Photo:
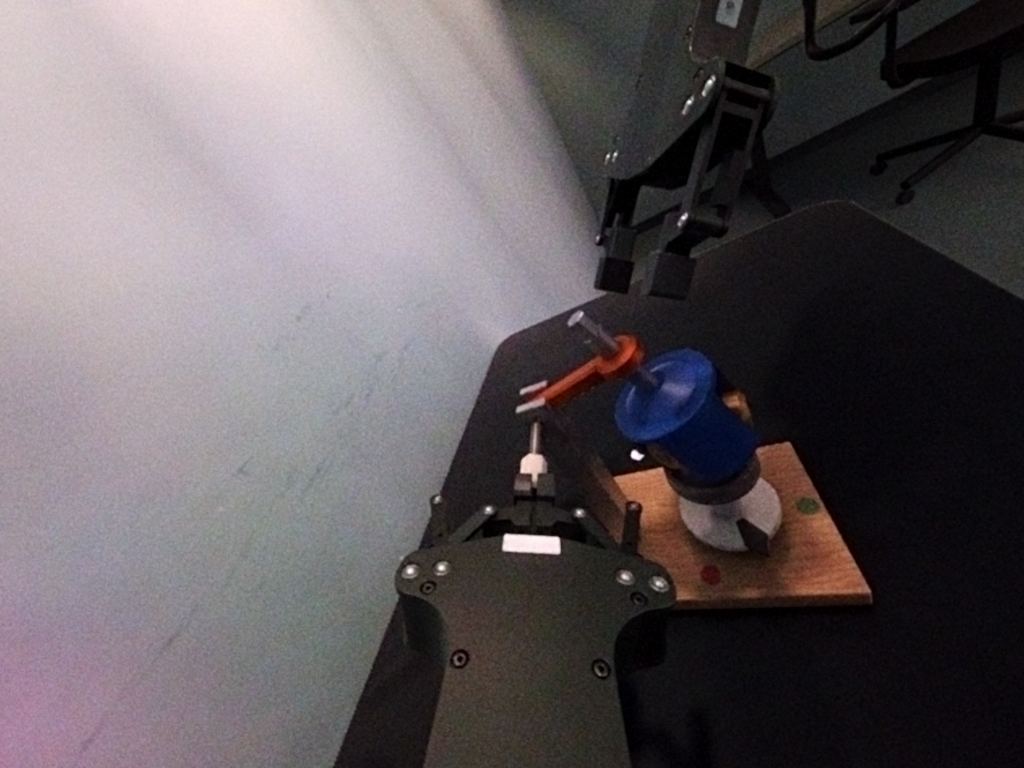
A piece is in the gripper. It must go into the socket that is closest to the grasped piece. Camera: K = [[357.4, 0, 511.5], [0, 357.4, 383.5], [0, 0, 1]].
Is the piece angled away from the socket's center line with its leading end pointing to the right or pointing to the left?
Left
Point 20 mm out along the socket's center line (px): [533, 444]
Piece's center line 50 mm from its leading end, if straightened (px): [524, 496]
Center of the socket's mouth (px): [537, 419]
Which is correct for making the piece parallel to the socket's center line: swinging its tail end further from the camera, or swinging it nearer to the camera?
Further
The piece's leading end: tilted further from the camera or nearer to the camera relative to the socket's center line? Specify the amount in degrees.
Further, 3°
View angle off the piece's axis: 45°
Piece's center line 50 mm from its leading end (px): [532, 495]
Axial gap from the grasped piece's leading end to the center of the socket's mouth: 0.1 cm
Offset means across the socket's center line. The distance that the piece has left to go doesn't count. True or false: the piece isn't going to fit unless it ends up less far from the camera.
True
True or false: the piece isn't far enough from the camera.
False
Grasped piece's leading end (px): [536, 425]
